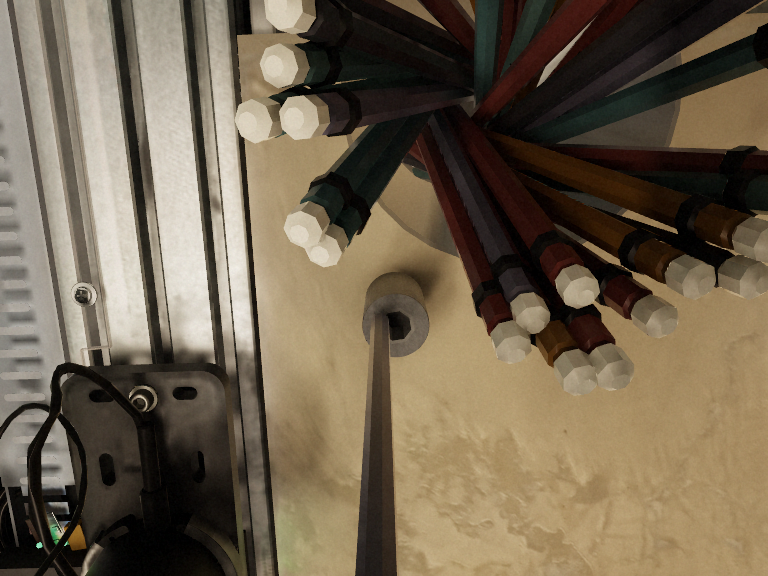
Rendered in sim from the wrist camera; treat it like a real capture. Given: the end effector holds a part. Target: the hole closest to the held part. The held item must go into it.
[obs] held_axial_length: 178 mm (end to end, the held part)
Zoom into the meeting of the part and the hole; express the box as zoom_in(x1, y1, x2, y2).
zoom_in(320, 270, 420, 370)
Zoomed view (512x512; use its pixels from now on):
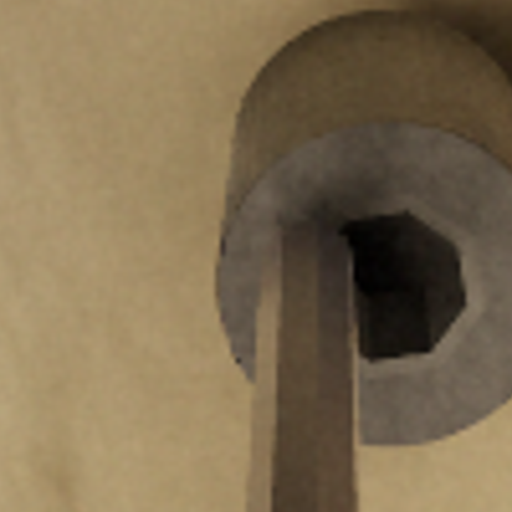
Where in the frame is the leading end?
[307, 260]
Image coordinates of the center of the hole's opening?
[388, 287]
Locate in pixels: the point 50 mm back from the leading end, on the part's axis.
[305, 487]
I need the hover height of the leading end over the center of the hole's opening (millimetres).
2.4 mm
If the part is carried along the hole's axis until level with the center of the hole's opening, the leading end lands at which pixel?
[308, 251]
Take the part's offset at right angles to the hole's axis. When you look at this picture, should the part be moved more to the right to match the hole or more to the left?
right
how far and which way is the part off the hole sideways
6.2 mm left
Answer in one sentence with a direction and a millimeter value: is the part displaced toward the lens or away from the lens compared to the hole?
It is displaced 3.0 mm toward the lens.
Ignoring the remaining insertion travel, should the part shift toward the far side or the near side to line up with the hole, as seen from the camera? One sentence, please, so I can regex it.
It should shift toward the far side.
